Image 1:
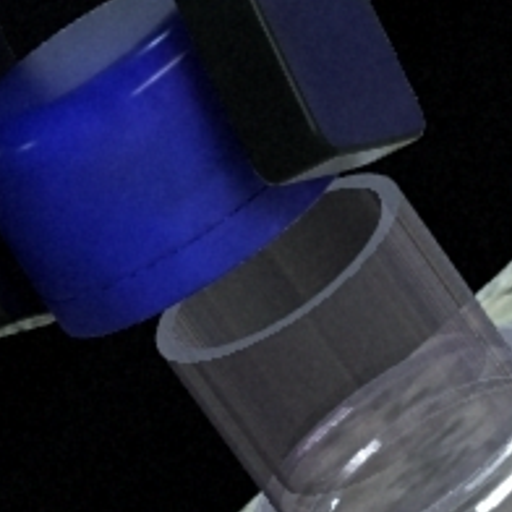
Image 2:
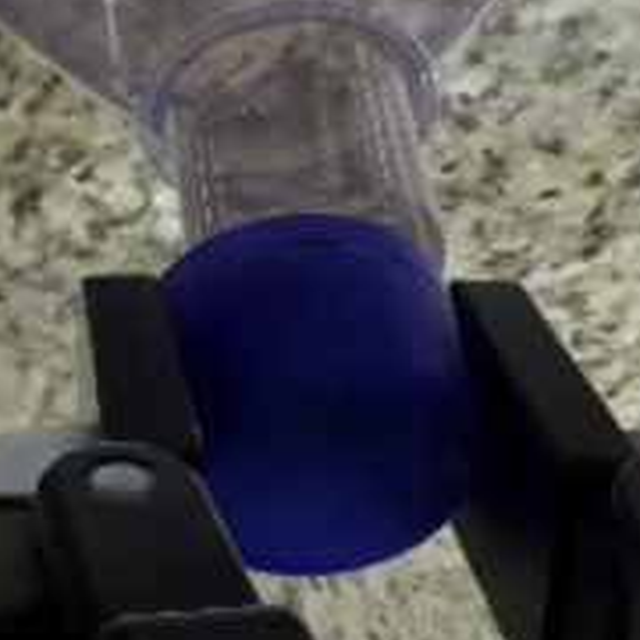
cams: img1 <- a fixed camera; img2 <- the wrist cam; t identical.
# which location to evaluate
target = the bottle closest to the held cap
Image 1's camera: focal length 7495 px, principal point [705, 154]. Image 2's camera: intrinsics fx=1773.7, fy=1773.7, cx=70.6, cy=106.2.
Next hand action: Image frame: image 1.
Swing the held cap's tail end 7° closer to the camera, pivoting on its leading end. Shift the held cap 3.3 mm right. Then push it straight on.
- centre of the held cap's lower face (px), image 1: [208, 236]
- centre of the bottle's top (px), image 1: [277, 267]
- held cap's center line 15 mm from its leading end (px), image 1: [113, 96]
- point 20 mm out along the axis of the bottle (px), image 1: [151, 91]
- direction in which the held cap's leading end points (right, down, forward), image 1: [0.53, 0.80, 0.27]
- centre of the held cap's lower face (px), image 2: [293, 326]
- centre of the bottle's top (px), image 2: [317, 268]
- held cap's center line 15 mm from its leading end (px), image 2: [314, 449]
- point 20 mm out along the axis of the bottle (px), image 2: [351, 442]
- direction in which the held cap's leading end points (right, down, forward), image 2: [-0.03, -0.63, 0.77]
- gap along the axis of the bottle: 6.0 mm
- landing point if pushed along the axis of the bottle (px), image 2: [284, 277]
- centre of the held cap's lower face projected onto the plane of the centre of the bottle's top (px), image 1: [245, 288]

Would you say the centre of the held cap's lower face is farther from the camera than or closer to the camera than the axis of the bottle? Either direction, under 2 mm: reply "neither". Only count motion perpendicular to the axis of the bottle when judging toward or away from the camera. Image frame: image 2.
neither
